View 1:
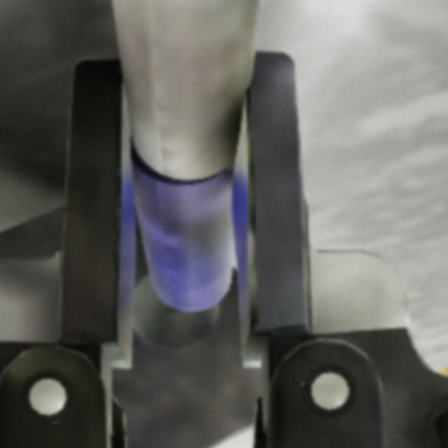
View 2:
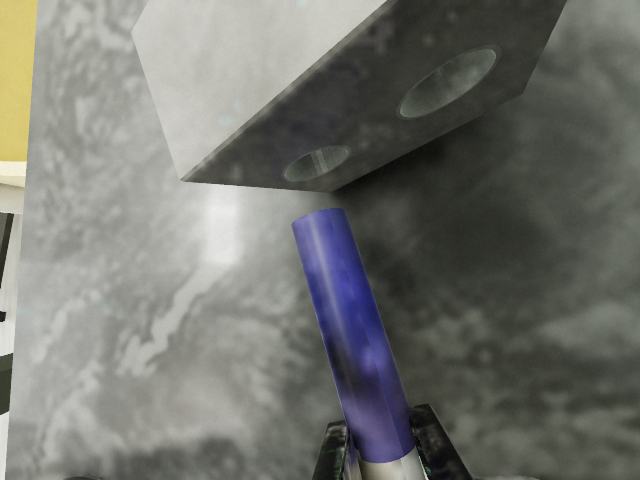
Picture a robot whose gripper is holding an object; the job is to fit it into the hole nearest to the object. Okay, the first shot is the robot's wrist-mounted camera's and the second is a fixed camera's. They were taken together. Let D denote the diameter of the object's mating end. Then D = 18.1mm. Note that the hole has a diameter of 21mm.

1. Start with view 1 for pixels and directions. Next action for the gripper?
Tilt the object's back end 9° further from the camera, pivoting on its leading end. Move the object 5 mm to the left. Then push it straight in.
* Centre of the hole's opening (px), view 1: [173, 307]
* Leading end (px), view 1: [191, 273]
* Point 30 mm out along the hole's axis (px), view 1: [161, 244]
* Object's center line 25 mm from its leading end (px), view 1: [185, 230]
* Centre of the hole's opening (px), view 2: [316, 165]
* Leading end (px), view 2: [318, 218]
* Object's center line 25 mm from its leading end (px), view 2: [343, 296]
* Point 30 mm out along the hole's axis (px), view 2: [349, 256]
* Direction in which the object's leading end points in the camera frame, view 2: [-0.30, -0.93, 0.21]
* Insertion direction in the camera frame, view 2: [-0.34, -0.94, 0.06]
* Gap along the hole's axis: 16 mm
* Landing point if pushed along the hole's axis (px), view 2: [301, 172]
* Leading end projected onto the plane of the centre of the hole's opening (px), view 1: [195, 303]
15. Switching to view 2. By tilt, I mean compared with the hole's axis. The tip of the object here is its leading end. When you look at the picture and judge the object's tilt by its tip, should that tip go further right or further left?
The tip should go further left.
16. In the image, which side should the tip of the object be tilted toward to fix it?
Left
